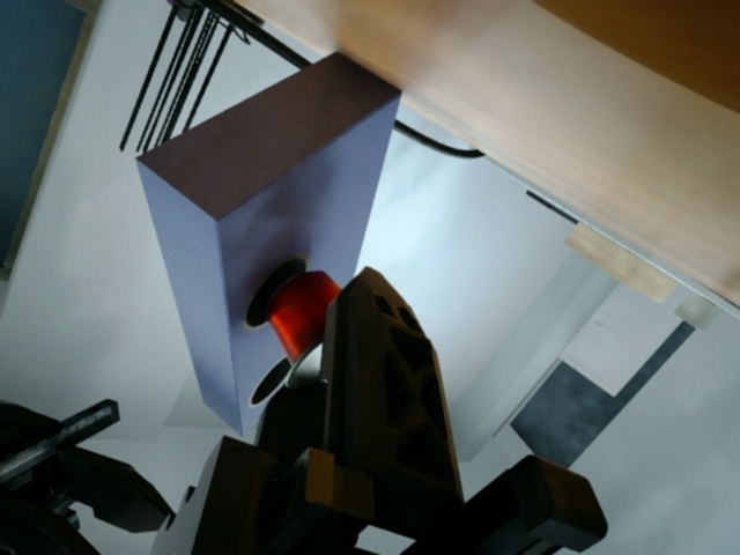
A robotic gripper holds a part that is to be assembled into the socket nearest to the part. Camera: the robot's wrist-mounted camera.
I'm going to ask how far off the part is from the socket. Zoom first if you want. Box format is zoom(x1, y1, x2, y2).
zoom(220, 200, 390, 370)
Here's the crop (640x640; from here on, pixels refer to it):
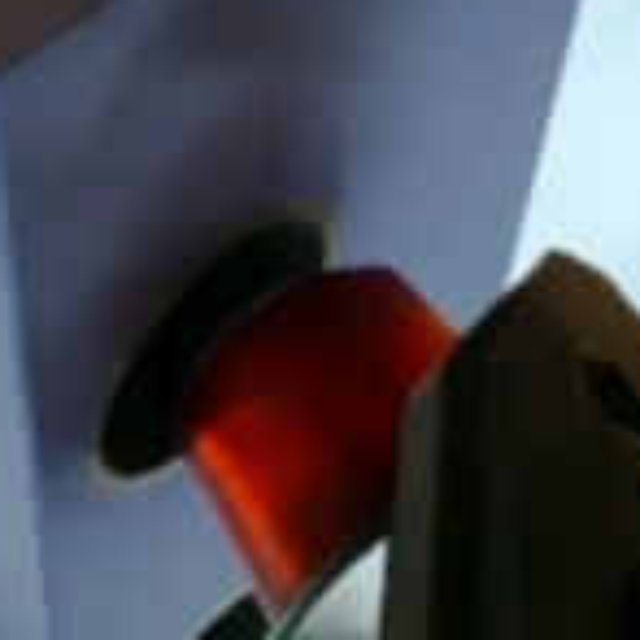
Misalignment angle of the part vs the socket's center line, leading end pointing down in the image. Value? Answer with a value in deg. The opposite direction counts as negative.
-13
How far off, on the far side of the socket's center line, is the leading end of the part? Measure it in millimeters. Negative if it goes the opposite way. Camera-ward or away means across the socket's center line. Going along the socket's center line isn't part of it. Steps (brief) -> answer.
Leading end at [263, 325], socket at [218, 348]
Gap along the axis ≈ 1.8 mm
Pushed straight in, it lands at [247, 313]
Its miss has a component of 1.3 px farther from the camera
Scale that way ≈ 4.19 px/mm
Offset = 1.3 / 4.19 = 0.3 mm
=> +0.3
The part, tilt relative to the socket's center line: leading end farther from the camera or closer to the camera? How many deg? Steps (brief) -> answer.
If it were straight, the part would be seen about 70° from end-on
It's seen about 65° from end-on
Its rear end leans 70 - 65 = 5° closer to the camera, so its leading end points farther from the camera
=> farther, 5°
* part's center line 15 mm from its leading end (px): [362, 456]
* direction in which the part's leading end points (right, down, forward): [-0.61, -0.72, 0.34]
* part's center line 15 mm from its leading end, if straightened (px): [395, 429]
